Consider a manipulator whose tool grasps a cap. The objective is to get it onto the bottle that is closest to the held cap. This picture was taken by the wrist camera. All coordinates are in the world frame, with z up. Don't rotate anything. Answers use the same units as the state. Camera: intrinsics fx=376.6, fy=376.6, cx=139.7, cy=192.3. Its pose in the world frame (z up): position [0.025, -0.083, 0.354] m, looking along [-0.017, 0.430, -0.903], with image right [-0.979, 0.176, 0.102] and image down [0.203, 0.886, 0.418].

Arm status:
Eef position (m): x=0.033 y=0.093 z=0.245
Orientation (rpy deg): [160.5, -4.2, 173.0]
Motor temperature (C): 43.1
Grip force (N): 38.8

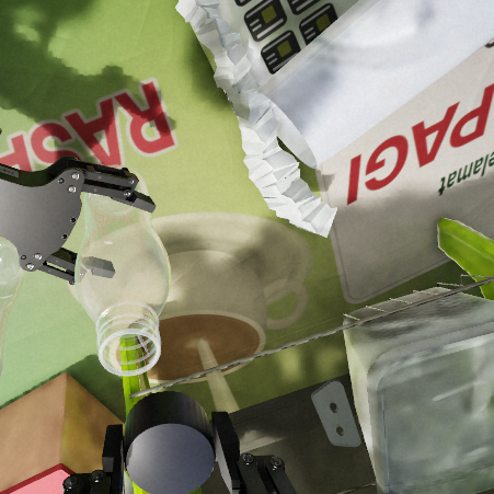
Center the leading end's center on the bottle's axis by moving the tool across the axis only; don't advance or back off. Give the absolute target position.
x=0.045 y=0.076 z=0.245

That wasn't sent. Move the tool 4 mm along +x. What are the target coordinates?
x=0.037 y=0.093 z=0.245
